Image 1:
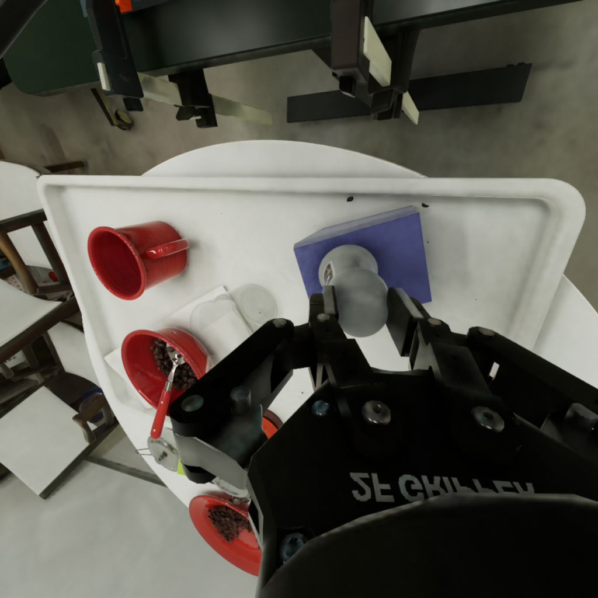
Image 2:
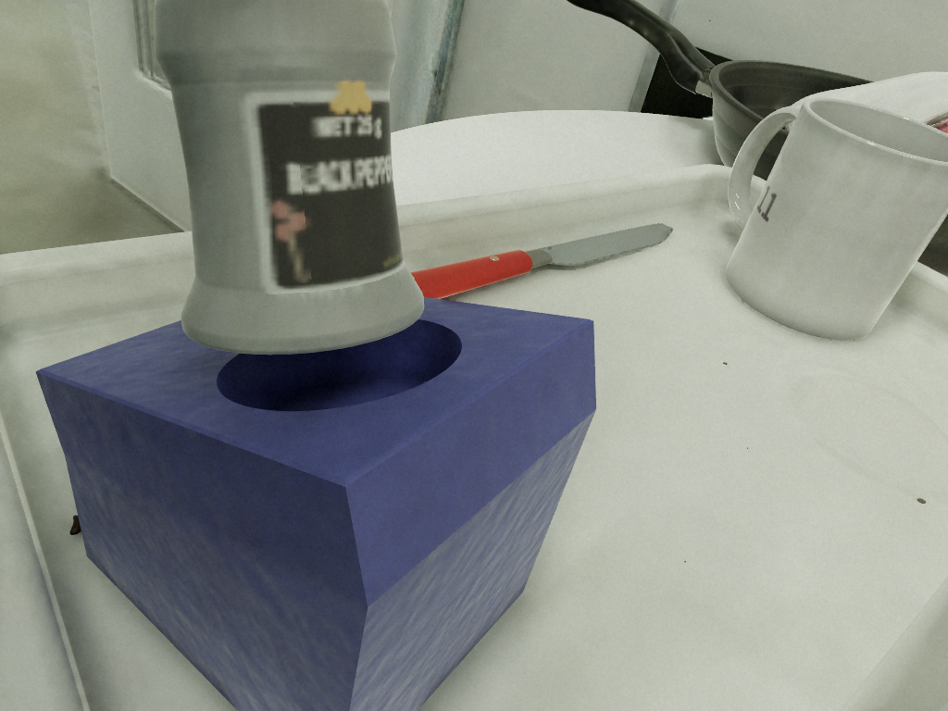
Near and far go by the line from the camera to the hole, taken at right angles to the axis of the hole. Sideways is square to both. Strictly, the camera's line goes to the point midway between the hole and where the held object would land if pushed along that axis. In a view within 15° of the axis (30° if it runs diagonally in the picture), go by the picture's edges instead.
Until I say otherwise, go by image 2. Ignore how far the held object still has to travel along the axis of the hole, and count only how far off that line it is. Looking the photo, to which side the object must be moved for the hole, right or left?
Right

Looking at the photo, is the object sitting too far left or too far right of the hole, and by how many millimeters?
Too far left, 5.1 mm

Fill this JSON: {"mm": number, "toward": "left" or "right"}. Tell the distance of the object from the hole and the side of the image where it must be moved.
{"mm": 5.1, "toward": "right"}

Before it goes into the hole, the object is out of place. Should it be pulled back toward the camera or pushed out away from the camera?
Pushed out

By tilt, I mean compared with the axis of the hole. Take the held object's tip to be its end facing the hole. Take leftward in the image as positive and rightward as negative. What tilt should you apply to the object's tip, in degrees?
-4.4°

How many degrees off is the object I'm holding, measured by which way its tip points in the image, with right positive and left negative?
-4.4°
